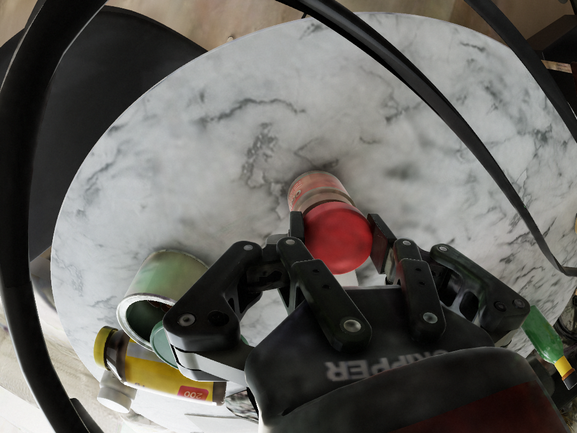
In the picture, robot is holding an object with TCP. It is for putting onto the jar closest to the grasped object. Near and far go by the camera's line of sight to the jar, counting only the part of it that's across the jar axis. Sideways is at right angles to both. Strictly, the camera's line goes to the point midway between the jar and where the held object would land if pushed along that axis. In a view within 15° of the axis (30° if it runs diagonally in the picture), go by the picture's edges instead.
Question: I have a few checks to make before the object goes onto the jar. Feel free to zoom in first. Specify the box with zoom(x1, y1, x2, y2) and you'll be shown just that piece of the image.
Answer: zoom(270, 160, 380, 270)
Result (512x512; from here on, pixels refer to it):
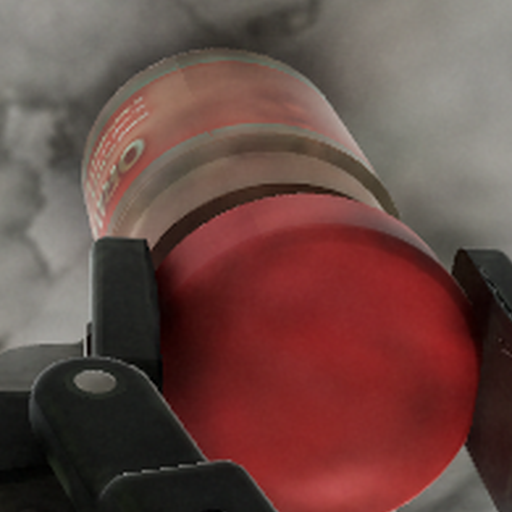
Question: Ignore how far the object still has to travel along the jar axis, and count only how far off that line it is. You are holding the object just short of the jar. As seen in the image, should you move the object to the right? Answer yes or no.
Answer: No
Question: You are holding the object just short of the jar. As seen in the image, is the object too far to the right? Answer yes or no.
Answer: Yes
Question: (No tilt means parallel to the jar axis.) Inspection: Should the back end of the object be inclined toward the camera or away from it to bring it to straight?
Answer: The back end should be inclined 6° away from the camera.
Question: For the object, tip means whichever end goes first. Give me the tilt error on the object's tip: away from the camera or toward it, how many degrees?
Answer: Away from the camera, 6°
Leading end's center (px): [297, 350]
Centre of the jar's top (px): [277, 314]
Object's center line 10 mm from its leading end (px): [312, 386]
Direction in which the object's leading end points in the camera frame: [-0.03, -0.39, 0.92]
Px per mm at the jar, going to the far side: 6.1
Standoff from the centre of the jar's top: 10.5 mm
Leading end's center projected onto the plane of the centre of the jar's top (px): [282, 309]
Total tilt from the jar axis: 6 degrees
